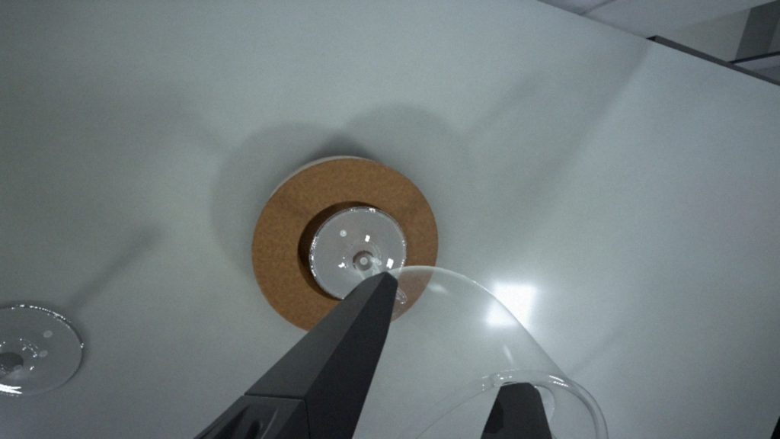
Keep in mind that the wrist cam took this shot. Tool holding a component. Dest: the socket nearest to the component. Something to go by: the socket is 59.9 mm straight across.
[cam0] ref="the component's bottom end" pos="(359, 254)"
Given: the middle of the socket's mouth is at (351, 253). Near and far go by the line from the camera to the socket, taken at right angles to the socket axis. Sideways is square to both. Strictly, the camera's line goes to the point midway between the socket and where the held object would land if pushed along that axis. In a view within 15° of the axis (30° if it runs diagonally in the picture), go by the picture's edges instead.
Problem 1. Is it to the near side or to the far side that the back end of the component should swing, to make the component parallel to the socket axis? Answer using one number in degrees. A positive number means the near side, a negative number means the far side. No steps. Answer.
0
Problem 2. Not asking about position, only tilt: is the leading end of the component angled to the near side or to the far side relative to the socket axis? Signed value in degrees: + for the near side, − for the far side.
0
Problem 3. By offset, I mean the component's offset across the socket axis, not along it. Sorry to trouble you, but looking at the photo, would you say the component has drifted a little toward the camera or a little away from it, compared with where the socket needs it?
away
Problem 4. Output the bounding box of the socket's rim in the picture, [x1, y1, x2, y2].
[296, 200, 402, 301]
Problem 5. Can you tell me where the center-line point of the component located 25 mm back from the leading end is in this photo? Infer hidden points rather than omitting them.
(368, 270)
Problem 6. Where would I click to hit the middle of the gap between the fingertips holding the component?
(452, 334)
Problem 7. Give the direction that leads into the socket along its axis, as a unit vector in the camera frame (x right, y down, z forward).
[-0.25, -0.22, 0.94]
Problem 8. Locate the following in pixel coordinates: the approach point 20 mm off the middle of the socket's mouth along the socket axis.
(357, 265)
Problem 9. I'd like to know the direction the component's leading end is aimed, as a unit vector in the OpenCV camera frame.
[-0.26, -0.22, 0.94]
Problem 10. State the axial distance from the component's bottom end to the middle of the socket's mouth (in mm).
0.7 mm
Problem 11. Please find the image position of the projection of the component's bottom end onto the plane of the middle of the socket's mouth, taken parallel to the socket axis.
(359, 254)
